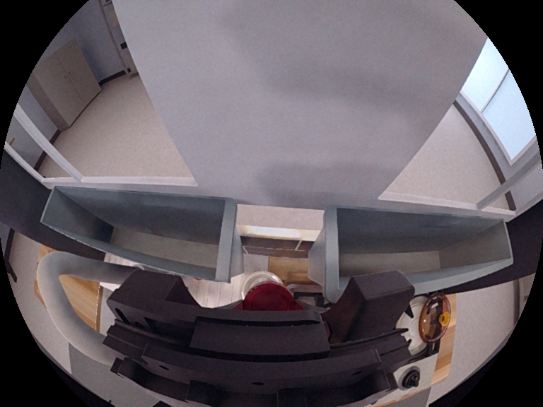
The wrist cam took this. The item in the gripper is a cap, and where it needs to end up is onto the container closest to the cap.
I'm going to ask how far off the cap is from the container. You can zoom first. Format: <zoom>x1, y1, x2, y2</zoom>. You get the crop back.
<zoom>220, 250, 320, 350</zoom>
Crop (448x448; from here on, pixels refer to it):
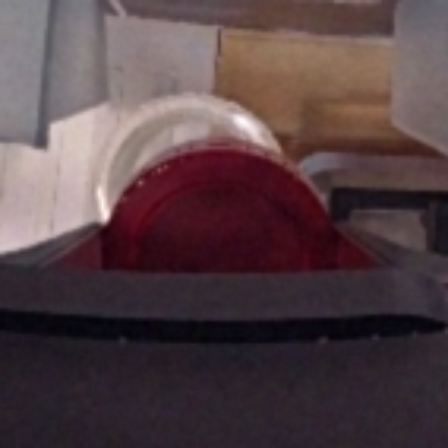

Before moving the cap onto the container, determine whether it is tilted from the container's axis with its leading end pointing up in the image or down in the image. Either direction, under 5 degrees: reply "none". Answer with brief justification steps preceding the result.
Leading end at [219, 243]
10 mm back along its center line: [219, 256]
If it were straight, that would be at [218, 247]
The difference has a component of 8.4 px down in the image
At about 5.1 px/mm, that's 8.4 / 5.1 = 1.6 mm
Its rear end leans asin(1.6 / 10) = 9° that way, so its leading end points up in the image
Final answer: Up

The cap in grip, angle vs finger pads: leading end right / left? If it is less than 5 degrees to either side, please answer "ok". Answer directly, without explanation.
ok

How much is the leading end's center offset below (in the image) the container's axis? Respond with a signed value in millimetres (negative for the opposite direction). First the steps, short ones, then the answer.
Leading end at [219, 243], container at [185, 191]
Gap along the axis ≈ 4.1 mm
Pushed straight on, it lands at [220, 242]
Its miss has a component of 51.0 px down in the image
Scale that way ≈ 4.72 px/mm
Offset = 51.0 / 4.72 = 10.8 mm
Final answer: +10.8

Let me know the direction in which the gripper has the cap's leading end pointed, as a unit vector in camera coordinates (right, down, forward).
[0.00, 0.29, 0.96]

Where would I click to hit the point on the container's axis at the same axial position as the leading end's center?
[183, 191]

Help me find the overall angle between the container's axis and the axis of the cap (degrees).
10 degrees
